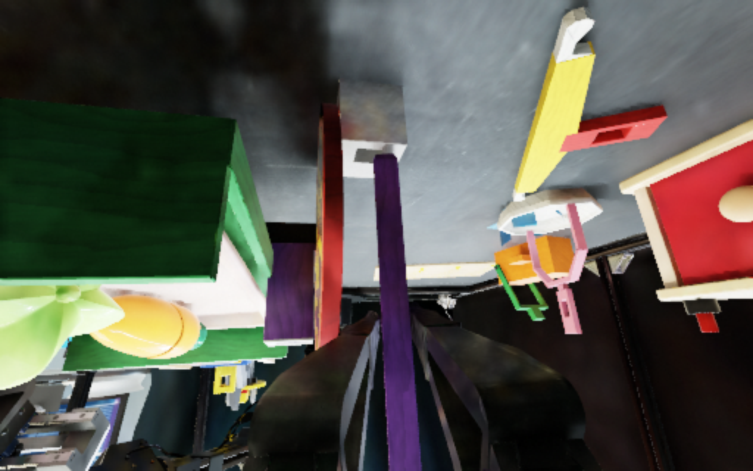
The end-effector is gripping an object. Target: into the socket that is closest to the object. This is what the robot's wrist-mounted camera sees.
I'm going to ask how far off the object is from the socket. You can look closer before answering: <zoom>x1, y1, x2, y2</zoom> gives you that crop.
<zoom>330, 100, 480, 250</zoom>
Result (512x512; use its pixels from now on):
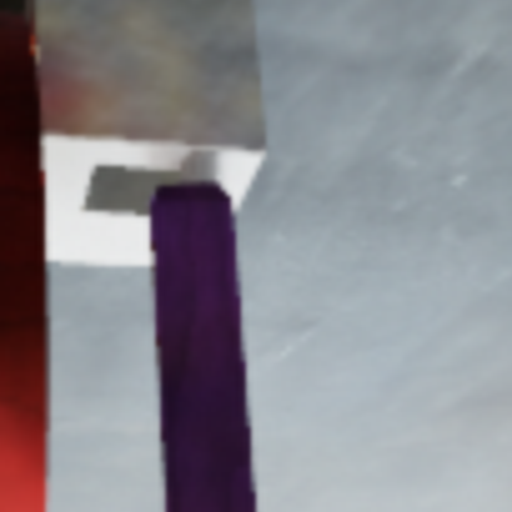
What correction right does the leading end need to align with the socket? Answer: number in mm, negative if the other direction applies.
-8.7
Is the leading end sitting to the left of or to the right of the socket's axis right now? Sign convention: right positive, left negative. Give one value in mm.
8.7
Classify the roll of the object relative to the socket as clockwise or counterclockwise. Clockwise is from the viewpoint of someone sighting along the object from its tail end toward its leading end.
counterclockwise
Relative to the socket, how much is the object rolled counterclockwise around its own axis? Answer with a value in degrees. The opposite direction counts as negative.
14
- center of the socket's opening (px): (130, 191)
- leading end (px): (189, 197)
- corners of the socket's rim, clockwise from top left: (94, 163), (182, 170), (164, 217), (81, 211)
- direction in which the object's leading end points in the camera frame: [-0.05, -0.96, 0.26]
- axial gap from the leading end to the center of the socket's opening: 3.0 mm
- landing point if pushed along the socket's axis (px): (188, 180)
